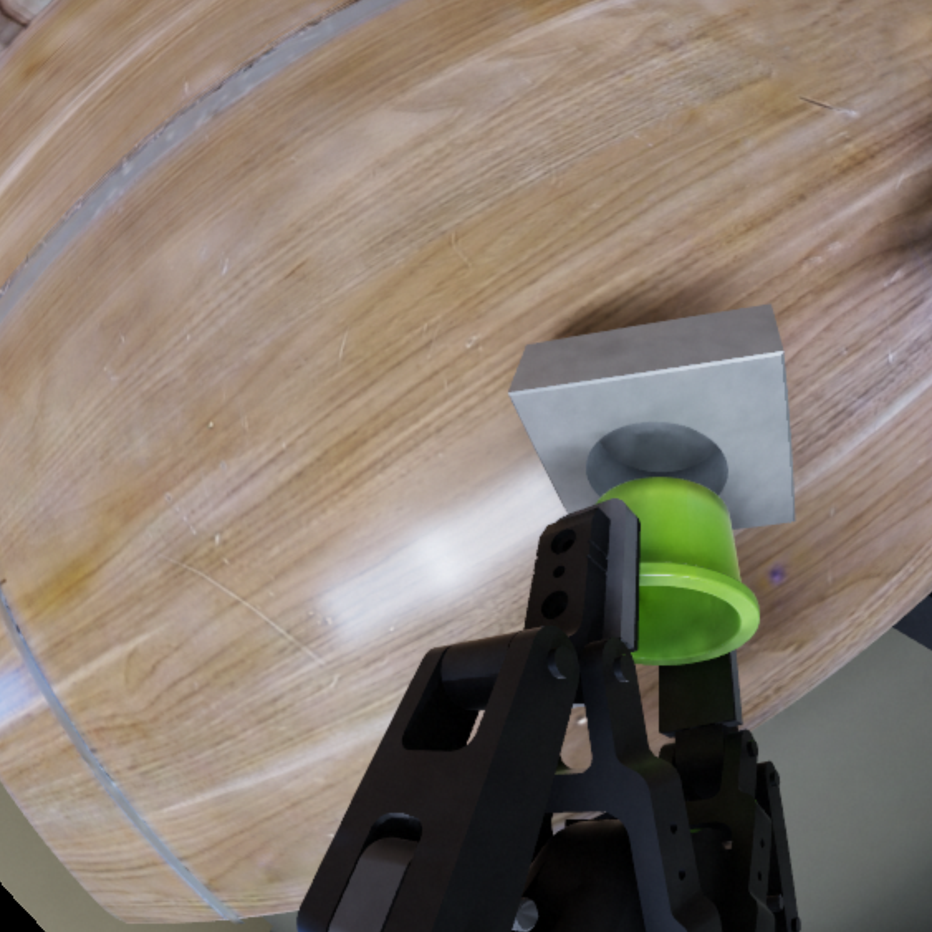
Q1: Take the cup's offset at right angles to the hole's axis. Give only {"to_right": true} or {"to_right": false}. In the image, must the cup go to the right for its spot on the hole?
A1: {"to_right": false}

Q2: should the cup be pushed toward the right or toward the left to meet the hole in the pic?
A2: toward the left

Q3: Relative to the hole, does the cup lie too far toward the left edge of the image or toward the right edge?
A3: It lies too far toward the right edge.

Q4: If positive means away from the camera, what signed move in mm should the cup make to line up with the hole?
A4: -2.8 mm

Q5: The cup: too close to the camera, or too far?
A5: Too far
